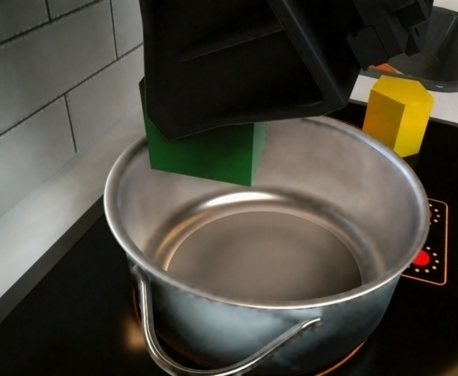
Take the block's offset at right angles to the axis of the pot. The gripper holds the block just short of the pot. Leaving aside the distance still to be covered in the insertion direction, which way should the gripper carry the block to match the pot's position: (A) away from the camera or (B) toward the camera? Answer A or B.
B
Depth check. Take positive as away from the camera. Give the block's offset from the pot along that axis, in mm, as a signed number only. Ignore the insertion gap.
+11.1
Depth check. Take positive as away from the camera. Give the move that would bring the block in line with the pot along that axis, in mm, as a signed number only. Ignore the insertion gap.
-11.1
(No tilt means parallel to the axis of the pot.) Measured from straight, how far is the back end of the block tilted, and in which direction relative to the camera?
7.4°, toward the camera
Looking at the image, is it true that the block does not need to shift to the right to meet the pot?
No
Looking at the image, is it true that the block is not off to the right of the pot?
Yes
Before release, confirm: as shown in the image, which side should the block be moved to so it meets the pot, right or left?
Right
